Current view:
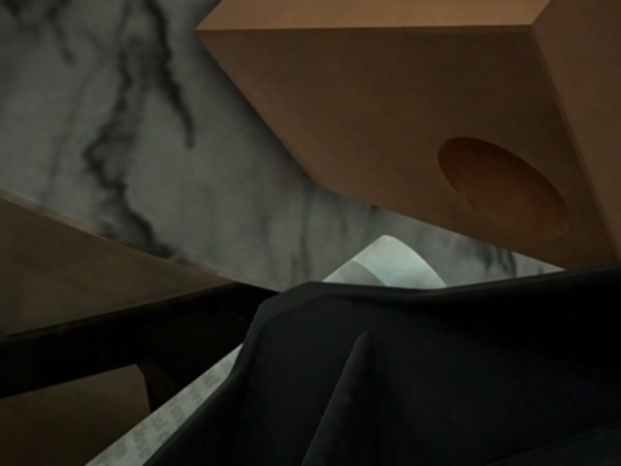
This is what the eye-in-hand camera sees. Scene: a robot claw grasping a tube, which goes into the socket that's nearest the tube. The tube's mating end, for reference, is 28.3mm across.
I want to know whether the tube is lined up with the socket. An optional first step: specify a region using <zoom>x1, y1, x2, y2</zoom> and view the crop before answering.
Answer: <zoom>301, 20, 621, 340</zoom>
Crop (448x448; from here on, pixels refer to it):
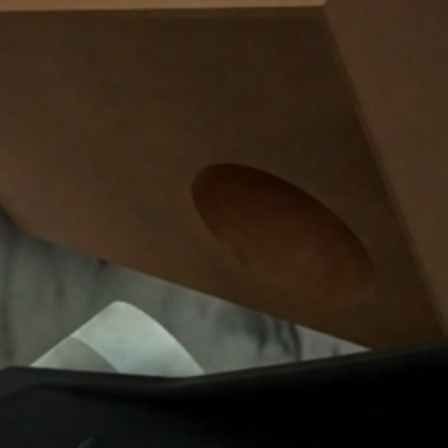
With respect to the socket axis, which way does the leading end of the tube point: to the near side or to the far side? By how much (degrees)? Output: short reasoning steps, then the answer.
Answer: If it were straight, the tube would be seen about 75° from end-on
It's seen about 74° from end-on
Its tail end leans 75 - 74 = 1° to the near side, so its leading end points to the far side
Final answer: Far side, 1 deg
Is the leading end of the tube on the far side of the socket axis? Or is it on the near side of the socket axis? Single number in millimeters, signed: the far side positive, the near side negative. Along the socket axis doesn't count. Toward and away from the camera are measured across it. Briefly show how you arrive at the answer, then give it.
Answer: Leading end at (169, 376), socket at (278, 237)
Gap along the axis ≈ 25.2 mm
Pushed straight in, it lands at (263, 252)
Its miss has a component of 20.6 px to the far side
Scale that way ≈ 2.89 px/mm
Offset = 20.6 / 2.89 = 7.1 mm
Final answer: 7.1
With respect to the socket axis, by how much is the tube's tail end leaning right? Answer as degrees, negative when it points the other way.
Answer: -13
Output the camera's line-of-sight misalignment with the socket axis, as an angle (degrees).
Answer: 64 deg
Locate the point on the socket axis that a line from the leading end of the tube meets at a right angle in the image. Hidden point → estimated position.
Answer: (180, 367)
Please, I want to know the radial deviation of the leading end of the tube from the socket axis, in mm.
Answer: 7.1 mm
